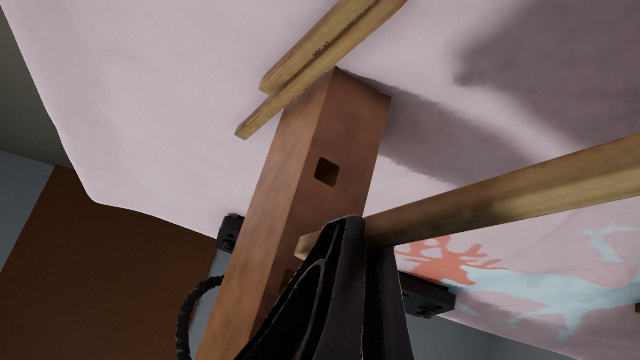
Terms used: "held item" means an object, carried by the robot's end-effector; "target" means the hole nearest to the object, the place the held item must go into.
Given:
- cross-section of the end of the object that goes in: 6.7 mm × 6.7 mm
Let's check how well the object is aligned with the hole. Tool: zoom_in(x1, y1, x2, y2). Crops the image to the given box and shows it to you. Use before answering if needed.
zoom_in(210, 150, 370, 310)
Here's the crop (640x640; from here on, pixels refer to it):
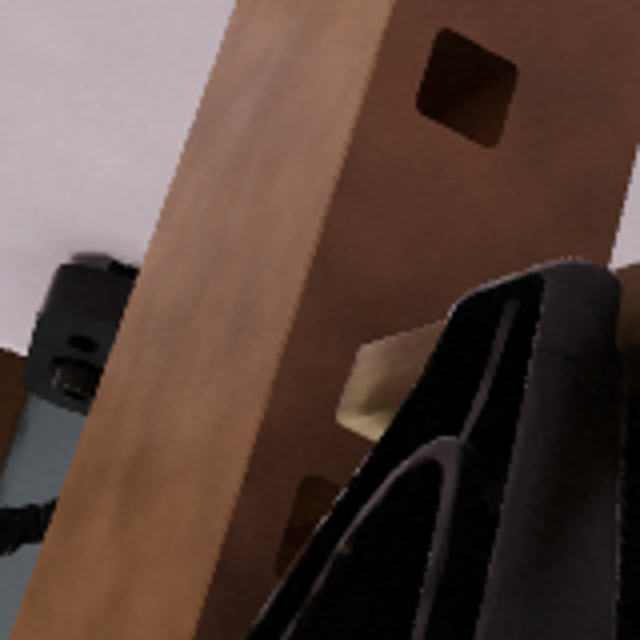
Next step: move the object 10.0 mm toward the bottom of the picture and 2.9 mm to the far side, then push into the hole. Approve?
Not yet. Twist the object 3° counterclockwise, as seen from its tail end. Then make that move, and push it straight in.
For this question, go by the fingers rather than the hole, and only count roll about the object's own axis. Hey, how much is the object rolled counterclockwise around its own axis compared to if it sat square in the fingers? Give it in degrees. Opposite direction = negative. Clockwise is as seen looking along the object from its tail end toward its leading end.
-2
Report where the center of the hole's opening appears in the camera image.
(334, 542)
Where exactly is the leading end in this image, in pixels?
(378, 400)
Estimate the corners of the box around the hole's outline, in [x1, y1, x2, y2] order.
[270, 469, 396, 616]
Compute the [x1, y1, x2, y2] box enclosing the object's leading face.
[328, 343, 426, 458]
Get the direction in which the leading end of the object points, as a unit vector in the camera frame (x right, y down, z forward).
[-0.50, 0.24, 0.83]
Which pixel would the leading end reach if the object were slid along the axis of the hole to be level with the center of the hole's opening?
(278, 430)
